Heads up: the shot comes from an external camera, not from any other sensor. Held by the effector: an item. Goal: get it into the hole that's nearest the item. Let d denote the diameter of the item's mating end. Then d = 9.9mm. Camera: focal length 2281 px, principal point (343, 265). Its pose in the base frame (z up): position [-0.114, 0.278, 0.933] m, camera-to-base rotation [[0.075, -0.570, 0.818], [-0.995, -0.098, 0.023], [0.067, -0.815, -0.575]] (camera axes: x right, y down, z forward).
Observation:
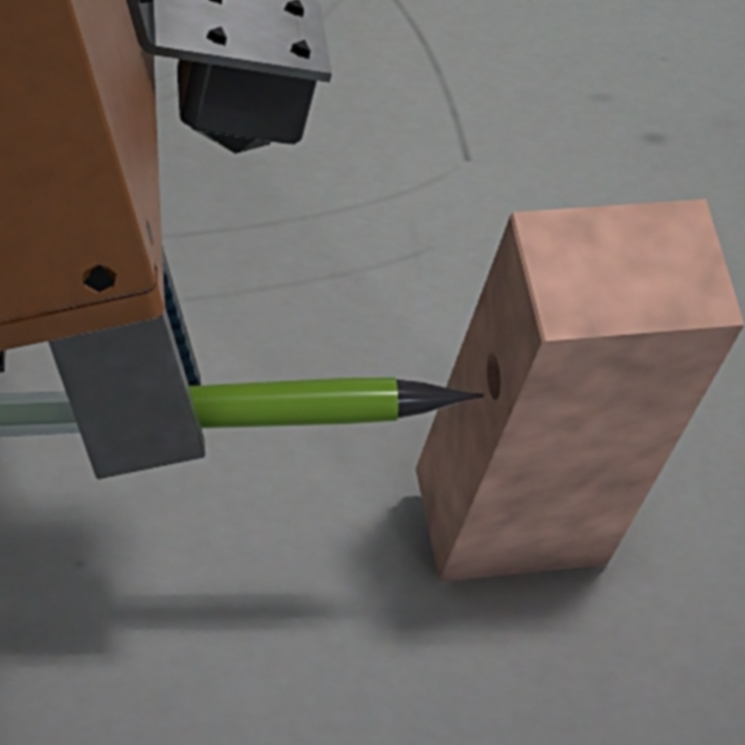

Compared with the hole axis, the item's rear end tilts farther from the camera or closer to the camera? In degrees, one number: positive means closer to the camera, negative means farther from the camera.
-7
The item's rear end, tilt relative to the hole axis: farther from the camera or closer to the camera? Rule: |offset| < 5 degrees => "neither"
farther
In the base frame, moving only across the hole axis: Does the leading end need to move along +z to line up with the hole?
no
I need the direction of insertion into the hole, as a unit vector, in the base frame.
[0.29, -0.96, 0.00]
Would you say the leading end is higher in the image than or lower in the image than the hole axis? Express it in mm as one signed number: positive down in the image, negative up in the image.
3.9
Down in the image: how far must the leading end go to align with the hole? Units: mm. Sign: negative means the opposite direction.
-3.9
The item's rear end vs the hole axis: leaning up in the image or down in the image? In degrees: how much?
up, 3 degrees
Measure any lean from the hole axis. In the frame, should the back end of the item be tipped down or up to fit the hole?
down
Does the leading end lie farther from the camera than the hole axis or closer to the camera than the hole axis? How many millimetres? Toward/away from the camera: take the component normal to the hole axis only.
closer, 6.2 mm
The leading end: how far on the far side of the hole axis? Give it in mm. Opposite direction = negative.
-6.2
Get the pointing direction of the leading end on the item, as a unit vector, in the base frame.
[0.17, -0.99, 0.05]
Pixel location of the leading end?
(483, 395)
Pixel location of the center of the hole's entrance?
(493, 376)
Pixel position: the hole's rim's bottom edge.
(495, 400)
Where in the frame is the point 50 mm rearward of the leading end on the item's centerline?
(251, 404)
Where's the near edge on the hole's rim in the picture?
(500, 375)
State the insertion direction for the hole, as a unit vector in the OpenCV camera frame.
[0.97, -0.07, 0.21]
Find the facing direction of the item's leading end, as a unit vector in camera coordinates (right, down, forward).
[1.00, -0.04, 0.09]
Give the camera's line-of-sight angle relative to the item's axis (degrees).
82 degrees
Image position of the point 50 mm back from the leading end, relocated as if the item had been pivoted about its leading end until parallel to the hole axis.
(255, 415)
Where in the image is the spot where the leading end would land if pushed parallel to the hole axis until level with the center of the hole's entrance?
(503, 393)
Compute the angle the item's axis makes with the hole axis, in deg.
8 degrees
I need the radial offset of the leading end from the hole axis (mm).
7.4 mm
